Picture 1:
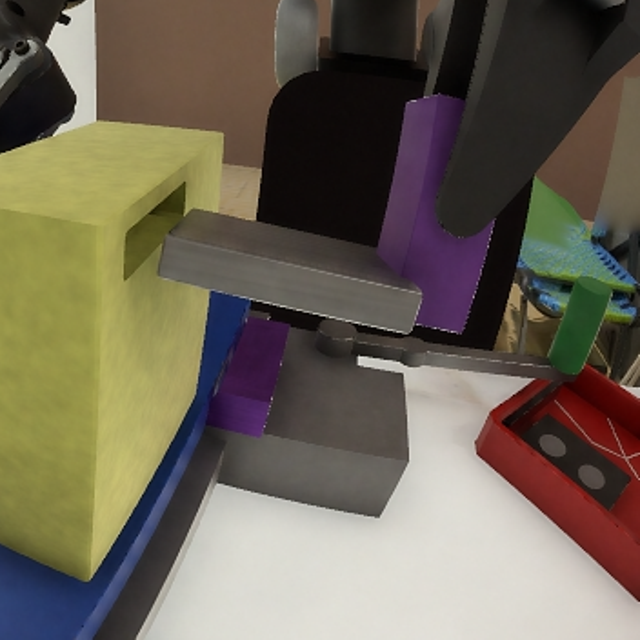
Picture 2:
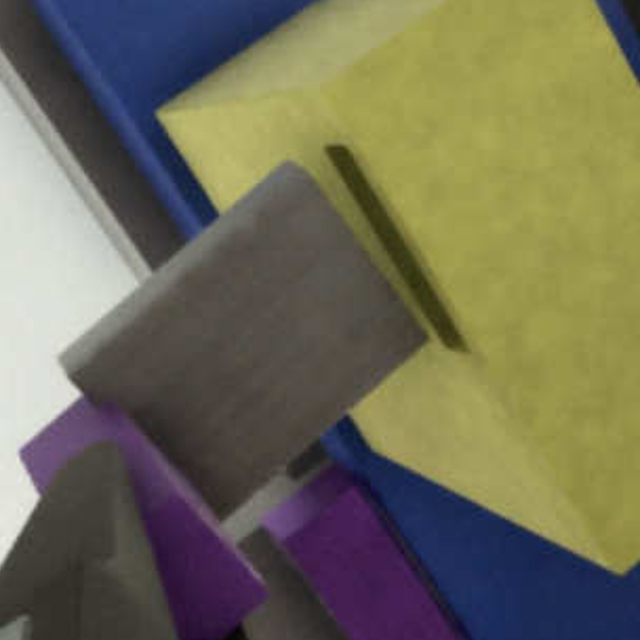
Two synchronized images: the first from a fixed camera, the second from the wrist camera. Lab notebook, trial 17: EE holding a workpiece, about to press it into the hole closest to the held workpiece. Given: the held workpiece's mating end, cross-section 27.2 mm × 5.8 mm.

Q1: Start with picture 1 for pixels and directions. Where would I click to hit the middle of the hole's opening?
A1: (159, 224)
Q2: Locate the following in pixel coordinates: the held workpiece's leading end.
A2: (175, 236)
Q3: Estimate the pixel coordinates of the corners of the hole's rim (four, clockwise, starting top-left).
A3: (125, 232), (186, 179), (184, 218), (123, 283)
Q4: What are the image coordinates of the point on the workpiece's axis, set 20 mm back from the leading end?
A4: (306, 266)
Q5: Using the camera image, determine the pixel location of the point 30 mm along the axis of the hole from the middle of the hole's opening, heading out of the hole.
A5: (354, 256)
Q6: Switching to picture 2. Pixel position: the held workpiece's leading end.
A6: (362, 250)
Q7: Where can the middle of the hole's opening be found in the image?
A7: (398, 251)
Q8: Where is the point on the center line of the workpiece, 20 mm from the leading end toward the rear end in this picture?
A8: (229, 366)
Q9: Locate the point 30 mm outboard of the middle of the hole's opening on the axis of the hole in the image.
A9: (187, 406)
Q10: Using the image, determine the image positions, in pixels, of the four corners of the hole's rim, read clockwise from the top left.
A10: (322, 145), (345, 144), (473, 356), (445, 348)
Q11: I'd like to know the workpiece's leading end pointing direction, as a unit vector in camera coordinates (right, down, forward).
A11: [0.75, -0.66, 0.06]
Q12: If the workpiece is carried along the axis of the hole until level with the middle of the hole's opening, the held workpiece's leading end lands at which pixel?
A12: (385, 233)
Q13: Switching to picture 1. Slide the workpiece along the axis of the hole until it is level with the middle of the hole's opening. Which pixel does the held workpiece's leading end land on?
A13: (154, 233)
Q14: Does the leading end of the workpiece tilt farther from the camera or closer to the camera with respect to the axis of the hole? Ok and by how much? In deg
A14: 8.2 degrees closer
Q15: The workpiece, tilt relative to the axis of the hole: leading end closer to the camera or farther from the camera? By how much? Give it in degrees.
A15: 8.2 degrees closer
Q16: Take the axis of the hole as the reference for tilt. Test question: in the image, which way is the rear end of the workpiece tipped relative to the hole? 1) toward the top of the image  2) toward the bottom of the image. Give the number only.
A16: 2
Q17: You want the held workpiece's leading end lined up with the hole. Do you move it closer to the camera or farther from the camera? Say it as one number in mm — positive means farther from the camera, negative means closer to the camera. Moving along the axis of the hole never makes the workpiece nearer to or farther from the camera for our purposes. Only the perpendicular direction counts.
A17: 2.1
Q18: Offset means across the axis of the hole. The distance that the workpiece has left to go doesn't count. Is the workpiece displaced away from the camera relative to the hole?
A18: No
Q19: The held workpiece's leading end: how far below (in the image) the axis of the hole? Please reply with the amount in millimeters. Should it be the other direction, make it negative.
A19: 1.4
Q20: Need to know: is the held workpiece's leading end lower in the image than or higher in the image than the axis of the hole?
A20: Lower
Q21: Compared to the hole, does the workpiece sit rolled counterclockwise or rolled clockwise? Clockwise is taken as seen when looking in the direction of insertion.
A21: Clockwise
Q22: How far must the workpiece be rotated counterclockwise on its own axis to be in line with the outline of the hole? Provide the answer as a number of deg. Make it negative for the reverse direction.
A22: 11.0
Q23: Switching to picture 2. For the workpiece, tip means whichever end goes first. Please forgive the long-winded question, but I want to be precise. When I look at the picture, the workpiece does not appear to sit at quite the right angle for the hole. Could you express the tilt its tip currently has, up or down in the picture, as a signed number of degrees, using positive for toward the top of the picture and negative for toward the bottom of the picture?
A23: +4.7°
